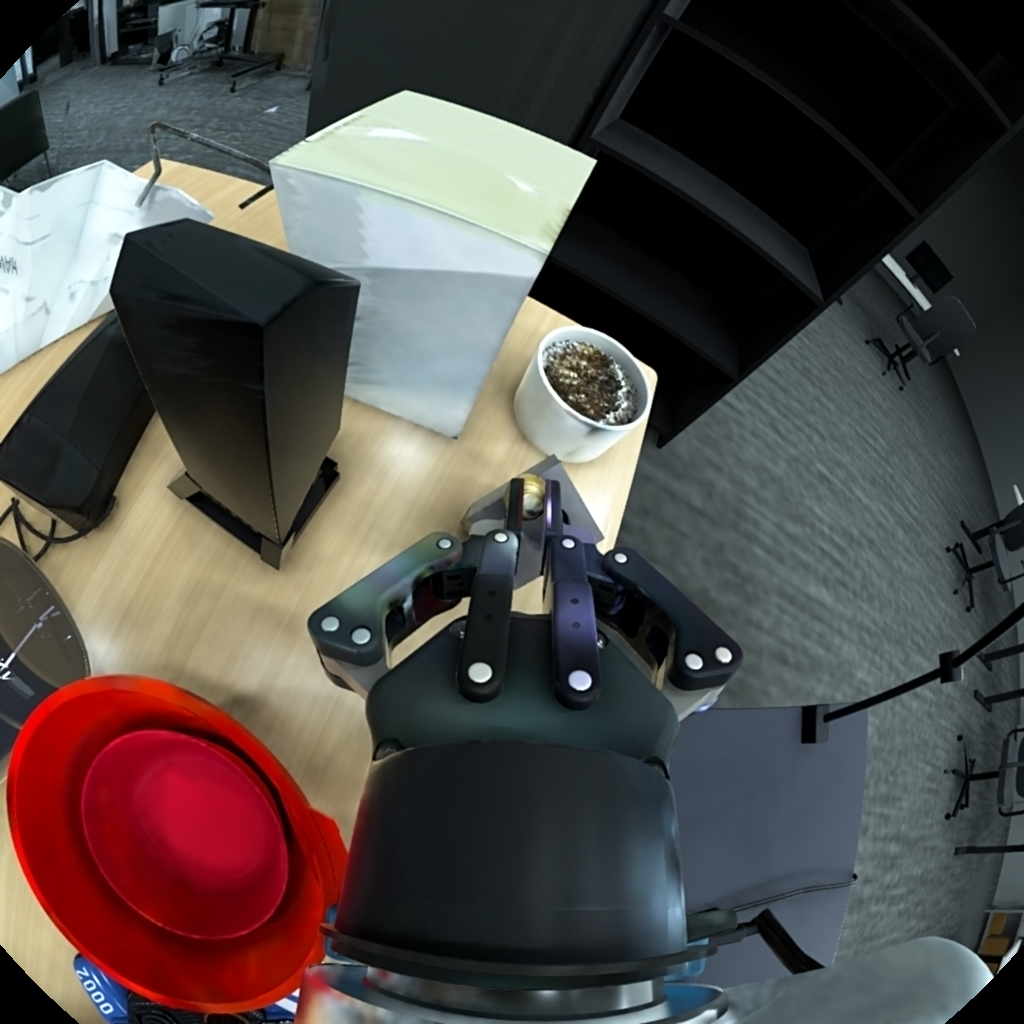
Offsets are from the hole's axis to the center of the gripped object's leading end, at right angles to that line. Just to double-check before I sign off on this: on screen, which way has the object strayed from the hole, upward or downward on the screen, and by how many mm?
Upward, 15 mm

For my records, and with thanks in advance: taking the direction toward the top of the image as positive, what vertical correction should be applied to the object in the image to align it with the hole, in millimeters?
-15 mm

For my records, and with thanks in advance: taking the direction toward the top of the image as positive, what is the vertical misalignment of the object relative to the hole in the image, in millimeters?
+15 mm

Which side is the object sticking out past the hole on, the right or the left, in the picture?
left

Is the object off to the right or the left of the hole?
It's off to the left.

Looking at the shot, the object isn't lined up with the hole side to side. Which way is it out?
Left

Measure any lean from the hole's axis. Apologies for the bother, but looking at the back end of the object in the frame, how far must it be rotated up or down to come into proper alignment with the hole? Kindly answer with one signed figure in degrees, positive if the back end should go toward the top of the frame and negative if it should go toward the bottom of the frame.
-5°
